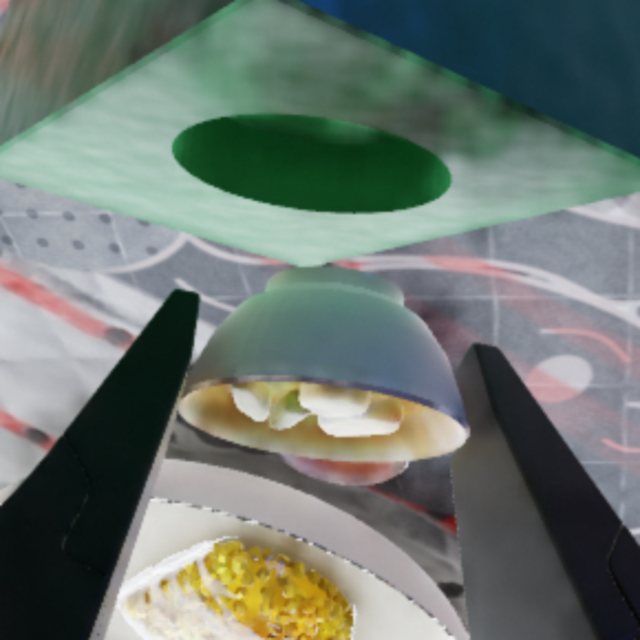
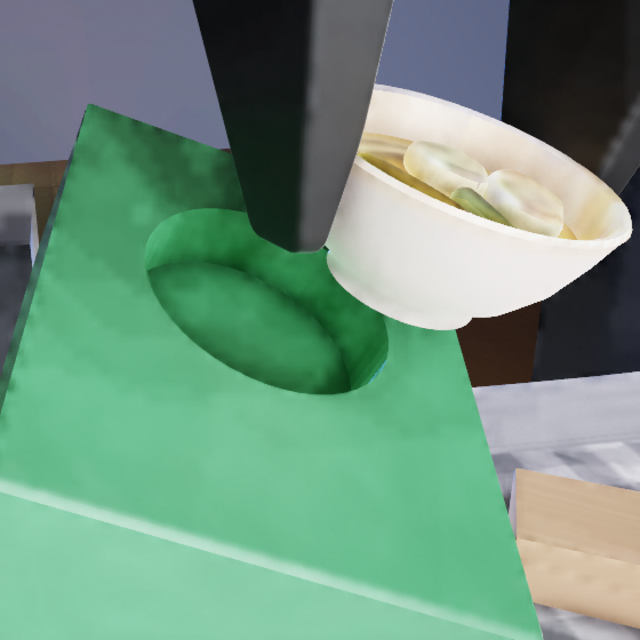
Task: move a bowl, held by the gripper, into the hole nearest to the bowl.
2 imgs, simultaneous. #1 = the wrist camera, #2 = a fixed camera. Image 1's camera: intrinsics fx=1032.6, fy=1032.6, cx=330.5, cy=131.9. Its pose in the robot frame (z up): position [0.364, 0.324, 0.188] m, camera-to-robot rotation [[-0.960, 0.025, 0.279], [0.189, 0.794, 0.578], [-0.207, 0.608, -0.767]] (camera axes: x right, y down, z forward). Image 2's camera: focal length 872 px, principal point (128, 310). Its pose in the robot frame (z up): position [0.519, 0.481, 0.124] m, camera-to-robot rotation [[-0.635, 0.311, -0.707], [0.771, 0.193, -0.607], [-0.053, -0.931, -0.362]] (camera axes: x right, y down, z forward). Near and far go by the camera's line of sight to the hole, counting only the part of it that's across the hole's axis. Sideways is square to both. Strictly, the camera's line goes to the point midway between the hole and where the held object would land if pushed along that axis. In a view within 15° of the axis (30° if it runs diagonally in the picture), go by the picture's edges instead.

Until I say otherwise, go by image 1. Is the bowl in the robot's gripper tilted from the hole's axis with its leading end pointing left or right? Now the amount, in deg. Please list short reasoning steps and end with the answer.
Leading end at (335, 293)
20 mm back along its center line: (321, 424)
If it were straight, that would be at (320, 427)
The difference has a component of 0.8 px right
At about 6.9 px/mm, that's 0.8 / 6.9 = 0.1 mm
Its tail end leans asin(0.1 / 20) = 0° that way
=> 0°
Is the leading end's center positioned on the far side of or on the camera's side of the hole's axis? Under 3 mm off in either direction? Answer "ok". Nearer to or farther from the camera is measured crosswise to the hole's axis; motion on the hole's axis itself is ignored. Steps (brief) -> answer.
Image 1: leading end at (335, 293), hole at (311, 169)
Image 2: leading end at (399, 282), hole at (268, 292)
Let g be the gap along the axis, d the offset away from image 1's camera, and s the offset to the right in image 1
s ≈ 5.7 mm
In image 1 it looks 18.4 mm out along the axis: 0.94 g + 0.33 d - 0.01 s = 18.4
In image 2 it looks 14.8 mm across the axis (right is positive): 0.82 d + 0.57 s = 14.8
Solving: g = 14.7 mm, d = 14.1 mm
=> Far side
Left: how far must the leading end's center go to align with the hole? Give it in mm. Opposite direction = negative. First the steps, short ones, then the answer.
Leading end at (335, 293), hole at (311, 169)
Gap along the axis ≈ 14.6 mm
Pushed straight in, it lands at (345, 203)
Its miss has a component of 37.5 px right
Scale that way ≈ 6.57 px/mm
Offset = 37.5 / 6.57 = 5.7 mm
=> +5.7
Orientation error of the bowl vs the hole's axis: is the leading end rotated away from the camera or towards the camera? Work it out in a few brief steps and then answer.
If it were straight, the bowl would be seen about 77° from end-on
It's seen about 69° from end-on
Its tail end leans 77 - 69 = 8° towards the camera, so its leading end points away from the camera
=> Away
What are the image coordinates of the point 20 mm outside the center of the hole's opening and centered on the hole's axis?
(294, 304)
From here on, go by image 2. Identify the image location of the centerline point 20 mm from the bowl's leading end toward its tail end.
(466, 154)
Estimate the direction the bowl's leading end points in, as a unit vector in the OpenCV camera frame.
[-0.26, 0.80, 0.55]
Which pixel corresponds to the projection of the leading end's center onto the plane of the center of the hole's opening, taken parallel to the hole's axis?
(348, 353)
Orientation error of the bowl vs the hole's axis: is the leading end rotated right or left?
Right
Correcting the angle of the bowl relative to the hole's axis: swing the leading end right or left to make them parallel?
Left
